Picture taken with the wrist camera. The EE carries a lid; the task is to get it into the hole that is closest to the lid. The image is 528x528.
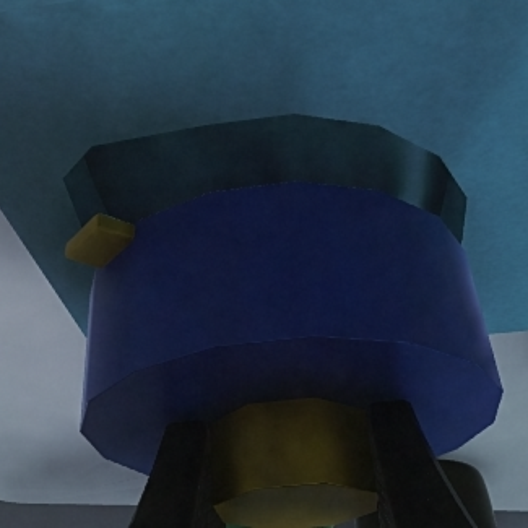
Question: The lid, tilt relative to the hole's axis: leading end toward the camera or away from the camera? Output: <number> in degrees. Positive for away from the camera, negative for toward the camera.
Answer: -1
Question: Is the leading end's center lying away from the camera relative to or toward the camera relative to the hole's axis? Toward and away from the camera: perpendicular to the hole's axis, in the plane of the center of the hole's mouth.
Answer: away
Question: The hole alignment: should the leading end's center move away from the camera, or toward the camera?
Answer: toward
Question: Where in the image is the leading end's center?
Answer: [277, 290]
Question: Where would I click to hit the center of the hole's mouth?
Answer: [275, 240]
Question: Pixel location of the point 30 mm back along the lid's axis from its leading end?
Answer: [291, 448]
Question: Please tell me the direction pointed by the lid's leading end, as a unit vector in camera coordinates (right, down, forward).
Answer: [-0.03, -0.77, 0.63]
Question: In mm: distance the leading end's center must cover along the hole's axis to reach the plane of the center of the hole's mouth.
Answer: 8 mm
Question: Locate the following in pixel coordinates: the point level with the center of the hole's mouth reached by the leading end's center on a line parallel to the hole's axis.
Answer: [274, 254]
